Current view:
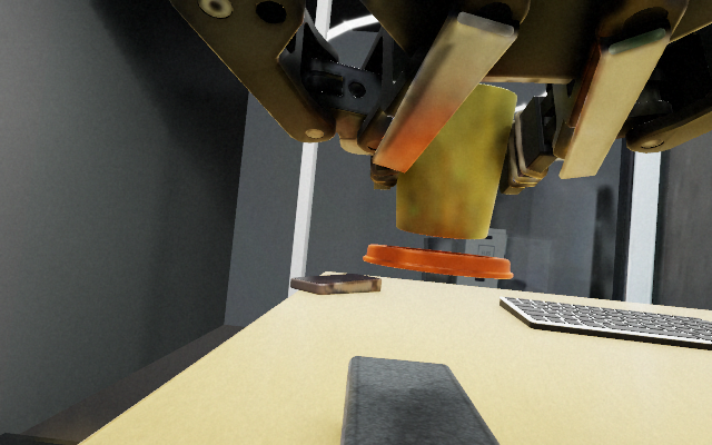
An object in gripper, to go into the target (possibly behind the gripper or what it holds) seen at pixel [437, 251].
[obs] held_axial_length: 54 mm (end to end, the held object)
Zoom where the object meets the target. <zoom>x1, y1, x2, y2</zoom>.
<zoom>280, 40, 540, 300</zoom>
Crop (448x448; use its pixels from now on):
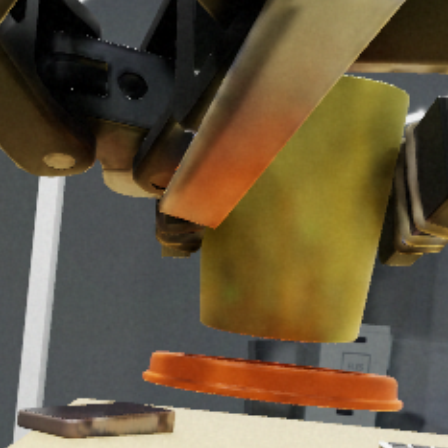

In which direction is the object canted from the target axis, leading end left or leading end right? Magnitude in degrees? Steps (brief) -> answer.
Leading end at [276, 330]
30 mm back along its center line: [291, 202]
If it were straight, that would be at [288, 204]
The difference has a component of 3.2 px right
At about 4.39 px/mm, that's 3.2 / 4.39 = 0.7 mm
Its top leans asin(0.7 / 30) = 1° that way, so its leading end points left
Answer: 1° left

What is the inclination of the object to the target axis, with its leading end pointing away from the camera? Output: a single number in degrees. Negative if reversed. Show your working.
If it were straight, the object would be seen about 92° from end-on
It's seen about 84° from end-on
Its top leans 92 - 84 = 8° closer to the camera, so its leading end points farther from the camera
Answer: 8
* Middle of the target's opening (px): [270, 364]
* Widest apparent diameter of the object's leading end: 159 px
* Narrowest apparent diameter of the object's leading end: 17 px
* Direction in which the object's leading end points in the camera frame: [-0.09, 0.99, 0.10]
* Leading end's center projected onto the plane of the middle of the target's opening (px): [273, 363]
